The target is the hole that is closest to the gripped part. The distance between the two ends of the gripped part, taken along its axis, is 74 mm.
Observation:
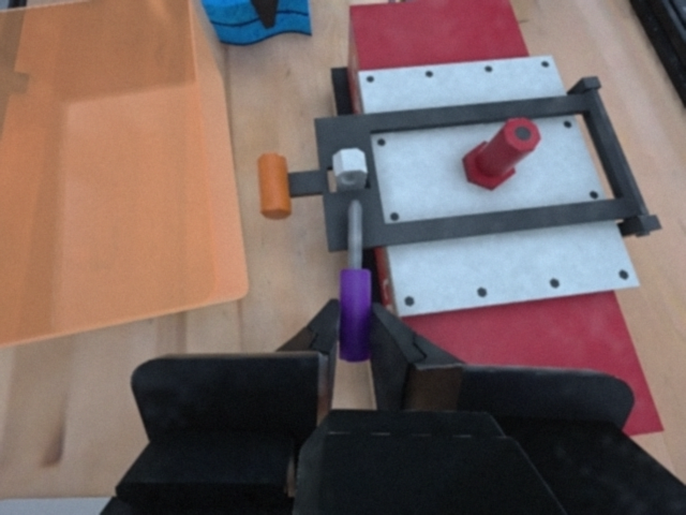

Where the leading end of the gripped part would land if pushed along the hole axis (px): (351, 175)
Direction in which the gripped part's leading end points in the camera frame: [0.01, -0.99, 0.13]
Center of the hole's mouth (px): (351, 179)
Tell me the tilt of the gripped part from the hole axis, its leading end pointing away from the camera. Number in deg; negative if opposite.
-3
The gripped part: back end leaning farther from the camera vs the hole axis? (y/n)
Yes
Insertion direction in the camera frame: [-0.12, -0.97, 0.19]
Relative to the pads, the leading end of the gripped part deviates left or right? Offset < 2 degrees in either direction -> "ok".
ok
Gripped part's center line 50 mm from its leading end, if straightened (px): (369, 303)
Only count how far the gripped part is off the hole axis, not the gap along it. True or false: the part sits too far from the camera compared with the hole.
False
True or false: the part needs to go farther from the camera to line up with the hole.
True
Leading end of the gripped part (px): (355, 200)
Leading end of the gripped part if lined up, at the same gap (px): (354, 203)
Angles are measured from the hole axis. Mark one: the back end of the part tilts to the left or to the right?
left
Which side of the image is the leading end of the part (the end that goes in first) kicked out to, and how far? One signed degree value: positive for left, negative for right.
-8°
